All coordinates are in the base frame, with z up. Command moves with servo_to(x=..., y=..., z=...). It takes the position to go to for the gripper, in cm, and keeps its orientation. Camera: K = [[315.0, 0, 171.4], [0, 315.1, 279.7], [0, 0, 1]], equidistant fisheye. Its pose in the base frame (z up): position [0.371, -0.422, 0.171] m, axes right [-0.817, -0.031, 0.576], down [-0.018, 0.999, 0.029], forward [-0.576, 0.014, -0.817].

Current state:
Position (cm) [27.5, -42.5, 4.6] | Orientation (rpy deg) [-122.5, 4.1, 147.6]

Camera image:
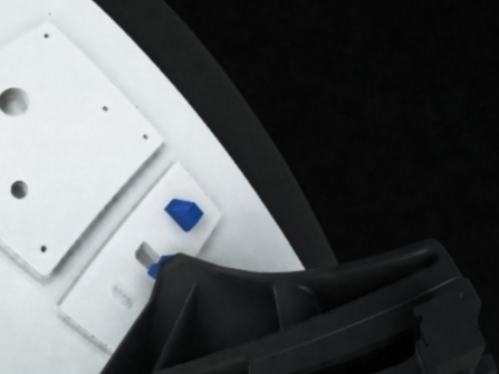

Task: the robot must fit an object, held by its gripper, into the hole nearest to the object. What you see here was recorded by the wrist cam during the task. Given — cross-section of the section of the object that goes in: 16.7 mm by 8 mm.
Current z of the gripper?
4.6
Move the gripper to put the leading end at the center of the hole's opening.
servo_to(x=27.5, y=-43.4, z=3.4)
